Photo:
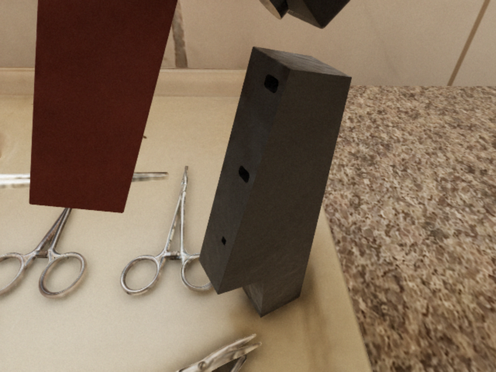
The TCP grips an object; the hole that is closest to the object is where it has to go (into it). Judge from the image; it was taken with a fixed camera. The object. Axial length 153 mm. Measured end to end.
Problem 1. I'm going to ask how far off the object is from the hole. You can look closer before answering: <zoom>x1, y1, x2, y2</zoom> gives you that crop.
<zoom>100, 90, 280, 270</zoom>
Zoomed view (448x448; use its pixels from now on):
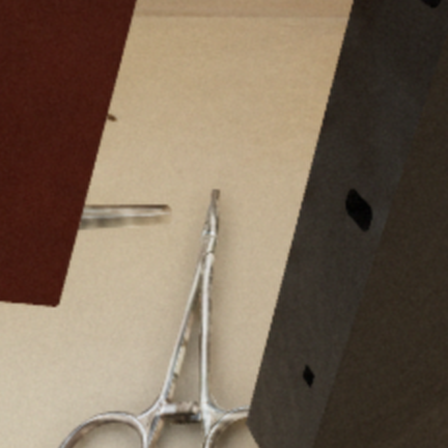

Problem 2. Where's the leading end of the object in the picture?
[171, 214]

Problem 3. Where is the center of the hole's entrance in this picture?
[358, 210]

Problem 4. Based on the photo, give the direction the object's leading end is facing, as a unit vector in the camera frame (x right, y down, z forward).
[0.94, -0.04, 0.33]

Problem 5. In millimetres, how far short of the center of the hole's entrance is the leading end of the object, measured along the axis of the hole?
28.8 mm

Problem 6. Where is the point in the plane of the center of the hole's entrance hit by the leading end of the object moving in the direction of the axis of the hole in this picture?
[362, 198]

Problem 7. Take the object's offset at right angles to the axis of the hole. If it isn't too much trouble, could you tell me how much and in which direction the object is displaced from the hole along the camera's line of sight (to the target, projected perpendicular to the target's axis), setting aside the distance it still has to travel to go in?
1.4 mm toward the camera

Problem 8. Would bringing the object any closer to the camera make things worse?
Yes

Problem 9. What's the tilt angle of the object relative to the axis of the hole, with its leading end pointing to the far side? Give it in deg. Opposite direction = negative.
-15

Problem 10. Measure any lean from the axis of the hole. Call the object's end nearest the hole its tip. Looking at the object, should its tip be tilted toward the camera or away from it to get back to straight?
away
